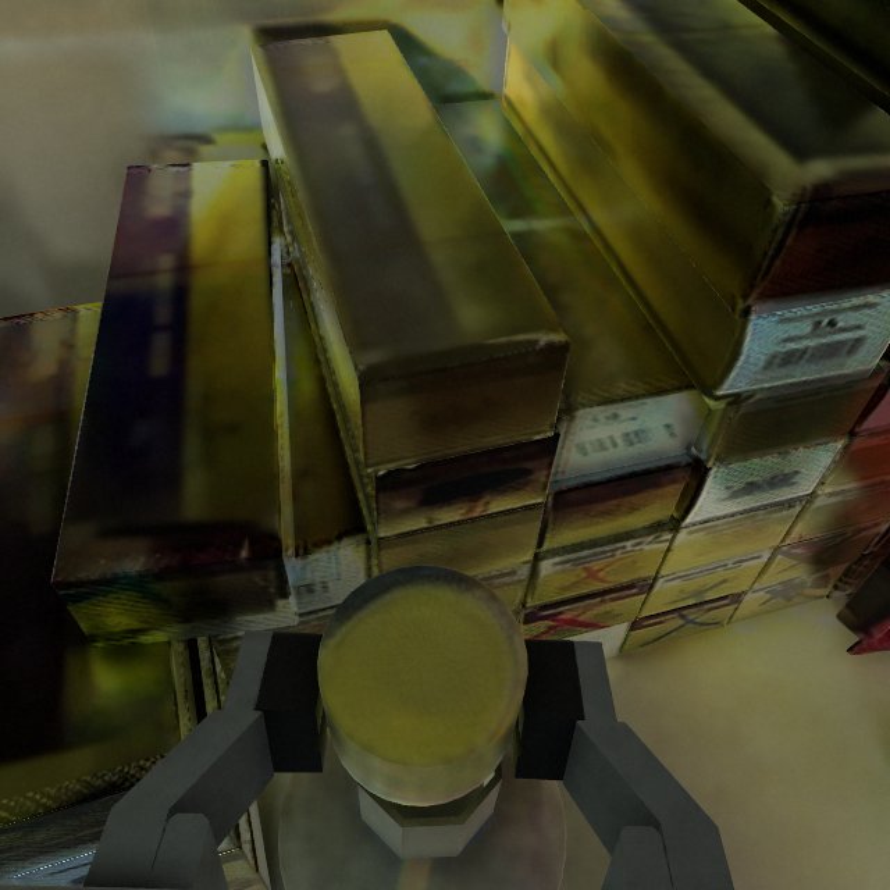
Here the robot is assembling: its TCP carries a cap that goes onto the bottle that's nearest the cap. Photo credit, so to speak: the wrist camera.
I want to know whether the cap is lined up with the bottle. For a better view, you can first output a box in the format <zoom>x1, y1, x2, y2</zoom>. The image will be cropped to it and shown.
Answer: <zoom>300, 530, 660, 890</zoom>
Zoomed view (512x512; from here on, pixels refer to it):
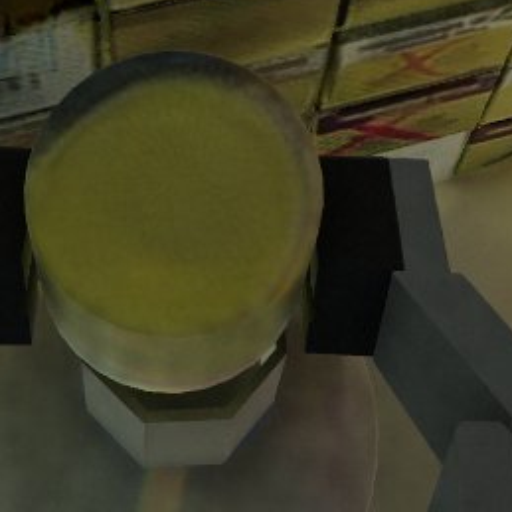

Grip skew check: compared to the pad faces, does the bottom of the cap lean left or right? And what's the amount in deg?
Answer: 0°

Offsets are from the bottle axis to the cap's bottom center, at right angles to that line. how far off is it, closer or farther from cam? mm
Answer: farther, 5 mm
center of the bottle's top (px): [182, 314]

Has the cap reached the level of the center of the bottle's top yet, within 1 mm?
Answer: no
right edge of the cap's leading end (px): [303, 262]

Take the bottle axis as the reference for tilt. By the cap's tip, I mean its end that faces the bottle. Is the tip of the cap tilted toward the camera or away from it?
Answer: away
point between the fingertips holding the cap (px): [174, 172]
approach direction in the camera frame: [-0.04, 0.66, 0.75]
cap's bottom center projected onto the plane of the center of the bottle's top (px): [170, 277]
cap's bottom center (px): [172, 255]
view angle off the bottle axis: 20°

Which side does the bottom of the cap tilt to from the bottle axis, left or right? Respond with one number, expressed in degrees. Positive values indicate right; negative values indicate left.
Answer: 0
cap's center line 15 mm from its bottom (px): [173, 211]
